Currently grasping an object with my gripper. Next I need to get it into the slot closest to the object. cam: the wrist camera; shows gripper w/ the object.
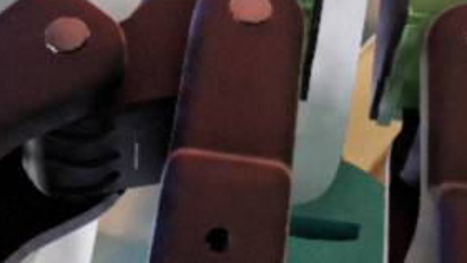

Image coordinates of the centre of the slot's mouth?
(308, 228)

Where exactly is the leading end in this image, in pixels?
(287, 202)

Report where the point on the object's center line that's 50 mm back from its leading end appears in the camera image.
(324, 20)

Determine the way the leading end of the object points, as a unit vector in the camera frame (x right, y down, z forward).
[-0.05, 0.63, 0.77]

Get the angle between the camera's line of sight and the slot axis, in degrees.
39°

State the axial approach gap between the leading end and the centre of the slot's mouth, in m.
0.0011 m

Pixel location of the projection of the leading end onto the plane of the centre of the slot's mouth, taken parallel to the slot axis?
(286, 205)

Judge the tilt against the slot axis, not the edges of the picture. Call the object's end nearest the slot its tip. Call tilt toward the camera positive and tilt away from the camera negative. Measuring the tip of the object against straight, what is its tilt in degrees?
-5°

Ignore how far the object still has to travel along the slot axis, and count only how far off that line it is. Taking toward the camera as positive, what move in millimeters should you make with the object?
4.1 mm

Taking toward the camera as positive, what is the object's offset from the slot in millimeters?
-4.1 mm
